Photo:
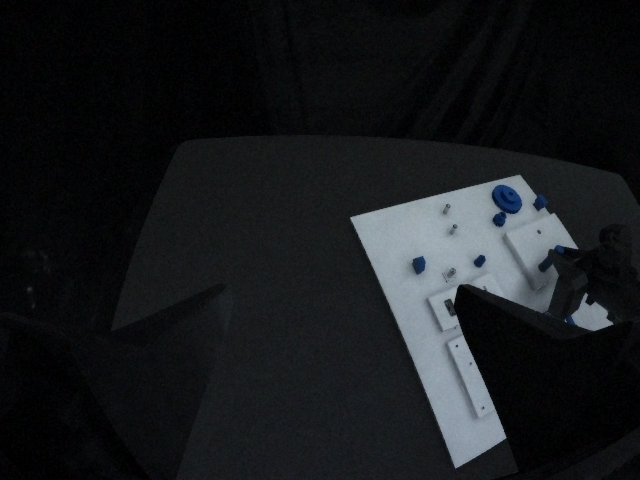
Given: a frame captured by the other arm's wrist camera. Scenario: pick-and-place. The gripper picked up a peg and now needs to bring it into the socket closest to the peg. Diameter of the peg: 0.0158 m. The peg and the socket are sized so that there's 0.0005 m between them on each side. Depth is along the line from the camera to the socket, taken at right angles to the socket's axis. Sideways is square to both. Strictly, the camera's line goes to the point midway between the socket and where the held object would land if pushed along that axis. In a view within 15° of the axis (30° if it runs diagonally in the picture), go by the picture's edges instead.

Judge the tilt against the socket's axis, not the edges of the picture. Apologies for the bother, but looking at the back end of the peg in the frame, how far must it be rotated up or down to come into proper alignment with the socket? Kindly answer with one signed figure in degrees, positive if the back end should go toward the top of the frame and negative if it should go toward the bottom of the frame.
-4°
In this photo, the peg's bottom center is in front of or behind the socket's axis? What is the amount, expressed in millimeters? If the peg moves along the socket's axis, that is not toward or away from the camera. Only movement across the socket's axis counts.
Hard to tell from this view: probably between 5.0 mm in front and 6.0 mm behind. I'd look again from closer, or from another side.
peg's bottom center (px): [544, 266]
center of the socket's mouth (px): [542, 267]
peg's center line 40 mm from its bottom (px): [557, 252]
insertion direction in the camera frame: [0.01, 0.53, 0.85]
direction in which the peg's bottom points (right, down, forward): [0.02, 0.59, 0.81]
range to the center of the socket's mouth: 53.1 cm
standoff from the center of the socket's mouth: 1.8 mm
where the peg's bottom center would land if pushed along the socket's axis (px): [543, 267]
